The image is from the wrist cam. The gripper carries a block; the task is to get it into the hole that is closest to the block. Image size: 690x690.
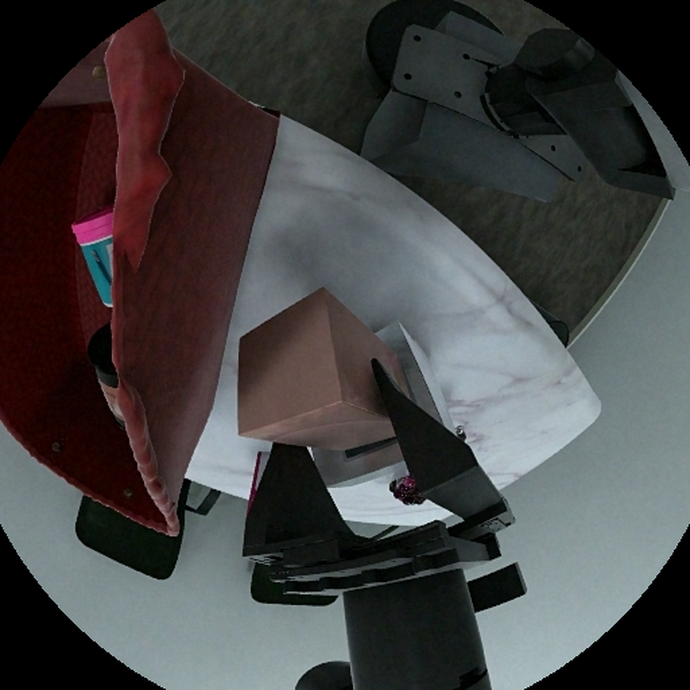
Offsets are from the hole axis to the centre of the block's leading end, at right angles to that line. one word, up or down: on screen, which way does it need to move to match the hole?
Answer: down
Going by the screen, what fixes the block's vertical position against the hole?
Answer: Bring it lower
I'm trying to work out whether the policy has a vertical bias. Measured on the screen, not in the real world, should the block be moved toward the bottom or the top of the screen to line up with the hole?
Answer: Bottom
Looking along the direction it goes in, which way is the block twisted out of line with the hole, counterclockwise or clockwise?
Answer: It's twisted 6° clockwise out of line.
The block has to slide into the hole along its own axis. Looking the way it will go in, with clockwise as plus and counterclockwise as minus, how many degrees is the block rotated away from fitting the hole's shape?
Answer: +6°
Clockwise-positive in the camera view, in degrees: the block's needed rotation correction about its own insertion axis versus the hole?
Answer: -6°
